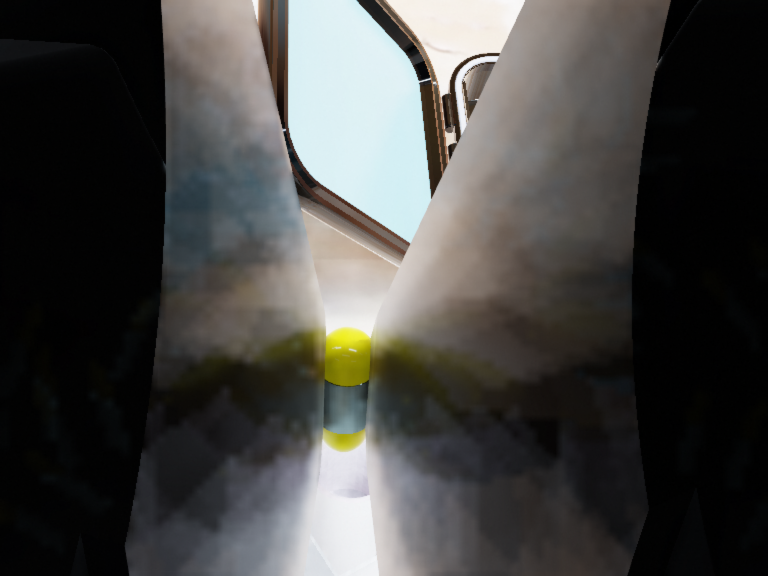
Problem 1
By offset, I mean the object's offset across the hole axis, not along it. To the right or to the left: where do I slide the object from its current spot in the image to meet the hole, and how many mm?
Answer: To the right, 1.7 mm

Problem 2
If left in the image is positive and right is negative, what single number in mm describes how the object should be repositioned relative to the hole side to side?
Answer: -1.7 mm

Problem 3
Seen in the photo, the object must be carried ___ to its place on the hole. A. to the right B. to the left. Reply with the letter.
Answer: A

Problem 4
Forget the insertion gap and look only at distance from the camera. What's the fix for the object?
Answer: Move it away from the camera.

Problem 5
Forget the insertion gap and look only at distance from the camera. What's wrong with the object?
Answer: Too close to the camera.
